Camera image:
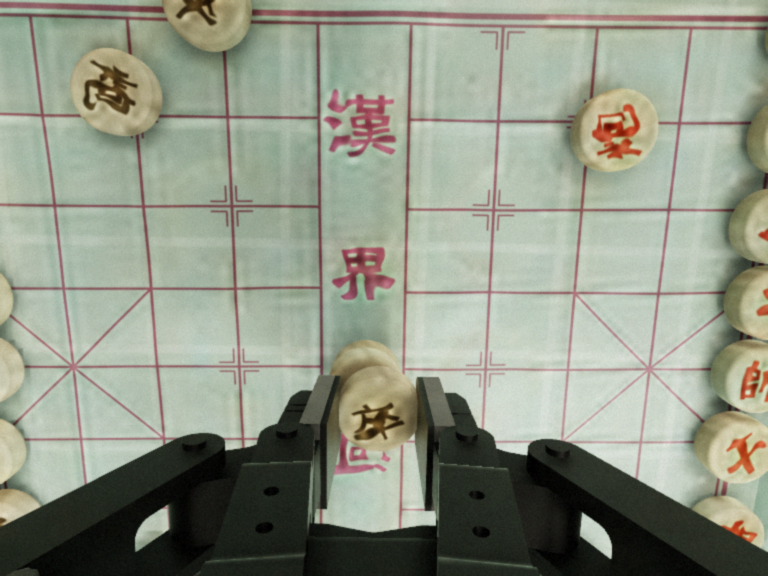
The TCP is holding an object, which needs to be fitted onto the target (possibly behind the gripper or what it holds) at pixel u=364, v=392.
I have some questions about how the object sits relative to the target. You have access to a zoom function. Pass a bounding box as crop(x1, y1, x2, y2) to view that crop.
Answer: crop(310, 270, 500, 460)
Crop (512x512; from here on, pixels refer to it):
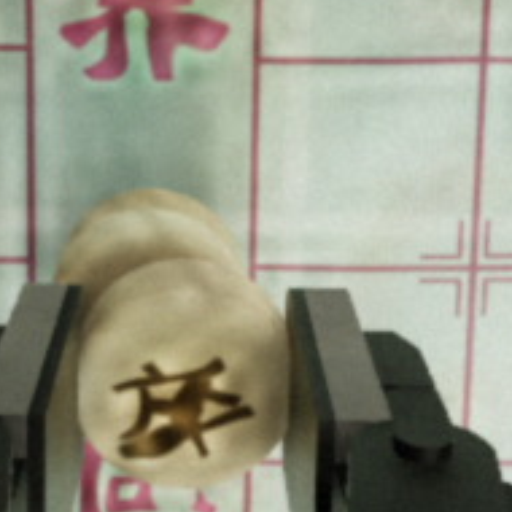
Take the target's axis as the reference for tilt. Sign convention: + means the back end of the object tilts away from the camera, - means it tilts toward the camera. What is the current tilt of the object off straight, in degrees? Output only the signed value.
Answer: +5
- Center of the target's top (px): [147, 330]
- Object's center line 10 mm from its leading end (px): [183, 397]
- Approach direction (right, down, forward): [-0.01, -0.20, 0.98]
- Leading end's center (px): [184, 351]
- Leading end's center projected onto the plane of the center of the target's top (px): [184, 334]
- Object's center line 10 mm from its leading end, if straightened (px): [184, 389]
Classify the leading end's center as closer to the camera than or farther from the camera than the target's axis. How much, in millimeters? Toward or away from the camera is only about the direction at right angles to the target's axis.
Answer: Farther, 0.4 mm
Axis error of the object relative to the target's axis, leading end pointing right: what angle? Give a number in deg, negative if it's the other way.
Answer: 0
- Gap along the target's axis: 4.8 mm
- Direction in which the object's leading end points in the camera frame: [0.00, -0.29, 0.96]
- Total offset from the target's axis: 4.5 mm
